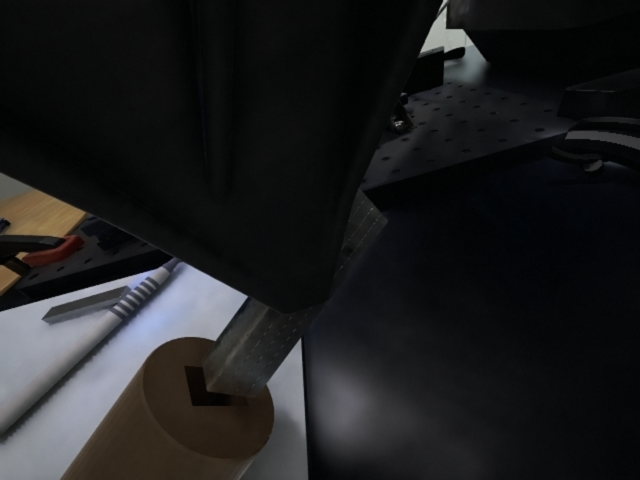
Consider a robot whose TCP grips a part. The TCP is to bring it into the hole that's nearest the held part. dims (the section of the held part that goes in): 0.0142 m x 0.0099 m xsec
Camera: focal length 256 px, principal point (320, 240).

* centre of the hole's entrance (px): (216, 386)
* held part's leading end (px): (228, 379)
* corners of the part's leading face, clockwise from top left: (200, 360), (245, 369), (255, 398), (205, 393)
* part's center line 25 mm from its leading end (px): (285, 302)
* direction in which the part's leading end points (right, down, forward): [-0.60, 0.80, 0.02]
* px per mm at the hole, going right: 3.8
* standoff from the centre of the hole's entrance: 4.3 mm
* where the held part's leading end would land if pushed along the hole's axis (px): (218, 393)
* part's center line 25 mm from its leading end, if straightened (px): (284, 302)

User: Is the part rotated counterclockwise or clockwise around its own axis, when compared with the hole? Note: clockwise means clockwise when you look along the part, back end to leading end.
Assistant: clockwise

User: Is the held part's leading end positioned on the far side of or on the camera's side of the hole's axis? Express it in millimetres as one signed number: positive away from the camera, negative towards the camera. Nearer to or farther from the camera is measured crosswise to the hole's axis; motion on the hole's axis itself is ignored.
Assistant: -1.7

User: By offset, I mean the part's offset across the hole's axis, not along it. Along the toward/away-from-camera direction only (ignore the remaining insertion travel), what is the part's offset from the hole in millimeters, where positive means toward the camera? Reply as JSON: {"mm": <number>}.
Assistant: {"mm": 1.7}

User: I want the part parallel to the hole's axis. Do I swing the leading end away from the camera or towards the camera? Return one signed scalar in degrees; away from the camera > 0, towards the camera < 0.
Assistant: 0.6
